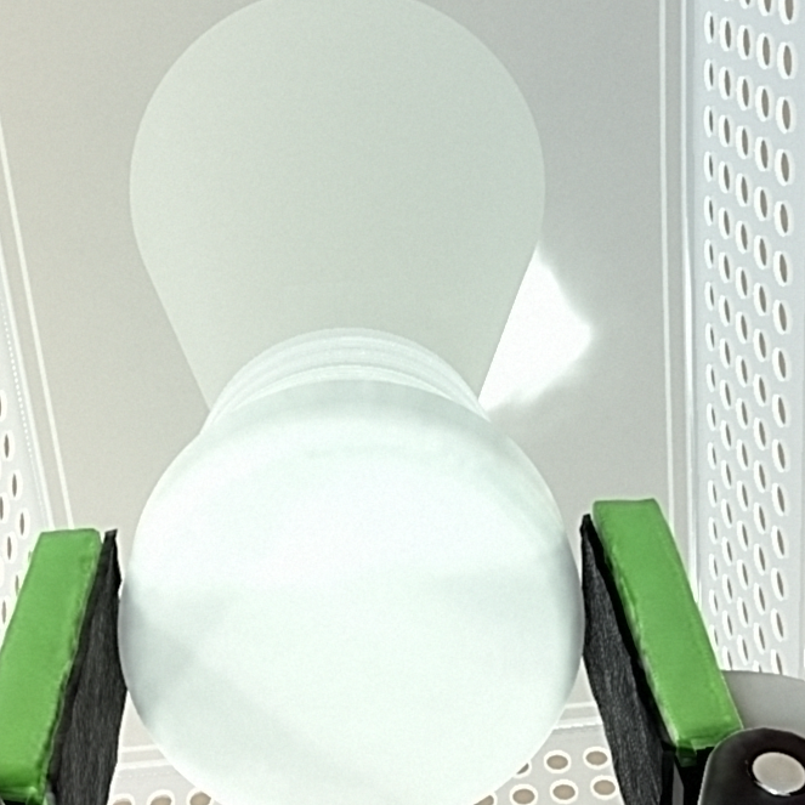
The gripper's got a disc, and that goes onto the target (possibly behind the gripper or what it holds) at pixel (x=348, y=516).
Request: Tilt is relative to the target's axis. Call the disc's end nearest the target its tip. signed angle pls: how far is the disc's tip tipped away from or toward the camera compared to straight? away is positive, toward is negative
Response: +4°
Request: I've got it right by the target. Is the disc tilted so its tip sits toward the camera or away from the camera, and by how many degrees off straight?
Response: Tip away from the camera, 4°
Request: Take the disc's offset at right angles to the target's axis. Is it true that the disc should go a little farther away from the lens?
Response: Yes
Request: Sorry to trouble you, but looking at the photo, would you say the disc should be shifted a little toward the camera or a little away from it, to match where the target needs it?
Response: away
